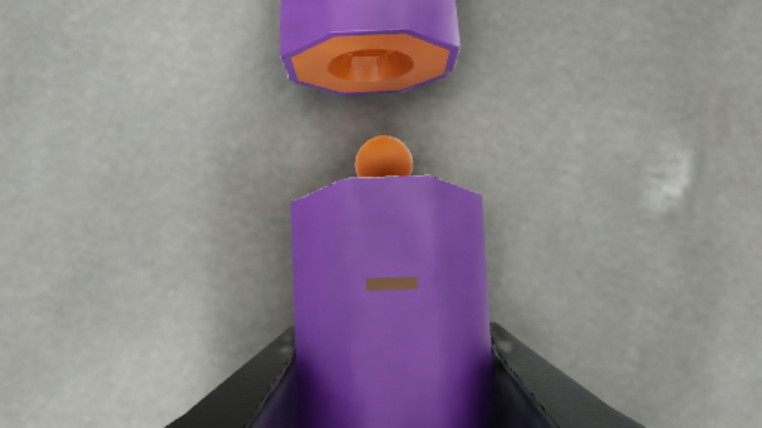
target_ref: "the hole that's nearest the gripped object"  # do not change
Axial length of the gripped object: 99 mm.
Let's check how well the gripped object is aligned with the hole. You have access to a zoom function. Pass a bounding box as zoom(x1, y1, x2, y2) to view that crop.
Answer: zoom(220, 0, 590, 370)
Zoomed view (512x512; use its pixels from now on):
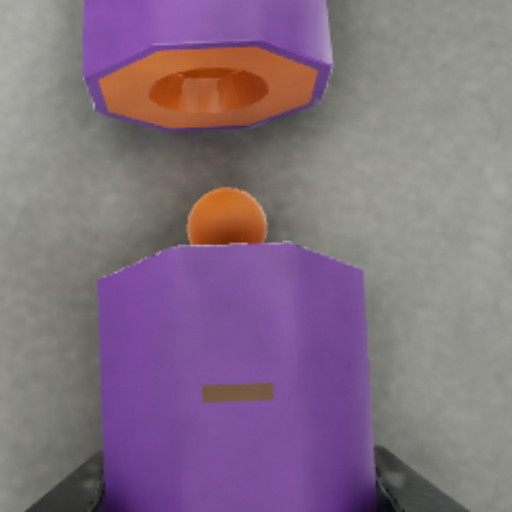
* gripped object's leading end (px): (225, 192)
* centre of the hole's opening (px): (208, 90)
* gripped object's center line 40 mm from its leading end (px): (238, 478)
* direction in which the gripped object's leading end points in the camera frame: [-0.04, -0.94, 0.34]

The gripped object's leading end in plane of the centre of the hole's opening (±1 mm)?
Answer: no
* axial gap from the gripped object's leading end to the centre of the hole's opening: 0.015 m
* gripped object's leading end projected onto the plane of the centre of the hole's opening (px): (220, 88)

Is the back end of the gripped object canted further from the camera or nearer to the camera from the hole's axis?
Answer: nearer

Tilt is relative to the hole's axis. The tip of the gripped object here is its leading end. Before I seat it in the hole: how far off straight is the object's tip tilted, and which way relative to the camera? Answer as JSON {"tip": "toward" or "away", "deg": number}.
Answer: {"tip": "away", "deg": 11}

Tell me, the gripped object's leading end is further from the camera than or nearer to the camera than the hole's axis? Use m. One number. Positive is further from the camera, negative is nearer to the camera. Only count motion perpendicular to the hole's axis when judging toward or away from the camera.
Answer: -0.001
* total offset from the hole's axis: 0.002 m
